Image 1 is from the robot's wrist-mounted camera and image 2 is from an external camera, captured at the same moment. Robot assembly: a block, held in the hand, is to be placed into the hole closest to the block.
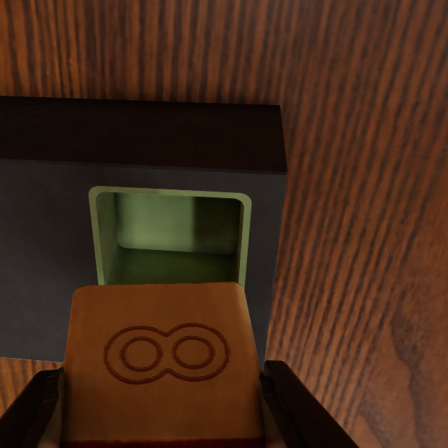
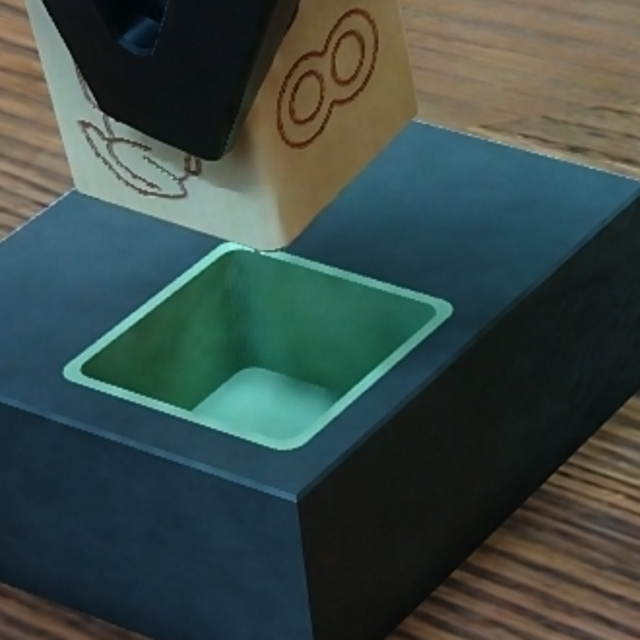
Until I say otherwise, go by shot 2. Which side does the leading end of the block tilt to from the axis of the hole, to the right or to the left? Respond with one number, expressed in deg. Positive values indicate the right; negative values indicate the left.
5

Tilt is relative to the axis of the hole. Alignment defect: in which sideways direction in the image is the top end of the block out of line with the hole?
Left

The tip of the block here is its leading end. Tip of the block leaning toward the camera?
No

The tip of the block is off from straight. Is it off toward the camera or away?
away

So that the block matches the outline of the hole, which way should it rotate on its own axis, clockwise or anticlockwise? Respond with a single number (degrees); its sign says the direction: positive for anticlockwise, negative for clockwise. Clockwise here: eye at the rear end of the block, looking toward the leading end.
1

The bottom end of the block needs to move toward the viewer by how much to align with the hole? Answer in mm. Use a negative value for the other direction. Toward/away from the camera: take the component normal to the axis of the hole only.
-2.4

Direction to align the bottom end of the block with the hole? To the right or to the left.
left
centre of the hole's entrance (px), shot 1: x=169, y=251
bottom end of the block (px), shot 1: x=159, y=339
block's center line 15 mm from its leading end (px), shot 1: x=161, y=410
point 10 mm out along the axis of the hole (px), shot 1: x=165, y=282
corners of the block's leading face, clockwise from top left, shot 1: x=72, y=283, x=244, y=279, x=234, y=387, x=86, y=391
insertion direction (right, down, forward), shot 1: [0.12, -0.56, 0.82]
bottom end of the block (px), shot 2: x=249, y=150
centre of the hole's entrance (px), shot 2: x=259, y=340
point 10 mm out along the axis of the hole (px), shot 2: x=251, y=270
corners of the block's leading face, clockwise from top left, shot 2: x=68, y=193, x=222, y=50, x=427, y=108, x=278, y=260
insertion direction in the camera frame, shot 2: [0.05, 0.85, 0.53]
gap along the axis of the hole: 27.6 mm
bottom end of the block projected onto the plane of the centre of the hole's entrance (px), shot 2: x=273, y=349
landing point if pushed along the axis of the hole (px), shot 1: x=173, y=242

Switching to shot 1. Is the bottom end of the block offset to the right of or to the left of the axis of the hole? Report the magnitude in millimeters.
right, 0.5 mm

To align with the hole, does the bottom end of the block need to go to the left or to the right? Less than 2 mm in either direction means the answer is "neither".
neither
